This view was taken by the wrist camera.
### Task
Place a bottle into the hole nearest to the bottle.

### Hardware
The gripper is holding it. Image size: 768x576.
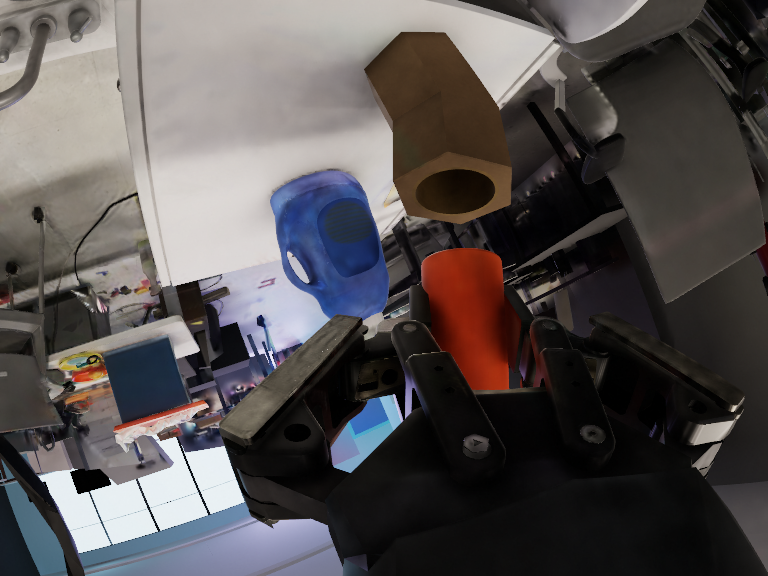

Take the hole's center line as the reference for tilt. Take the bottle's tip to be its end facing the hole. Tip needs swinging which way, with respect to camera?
Away from the camera.
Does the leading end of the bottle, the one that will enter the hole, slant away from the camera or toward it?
toward
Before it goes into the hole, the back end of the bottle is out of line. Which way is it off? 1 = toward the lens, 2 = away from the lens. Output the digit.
2
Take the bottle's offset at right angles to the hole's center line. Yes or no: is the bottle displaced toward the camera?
No
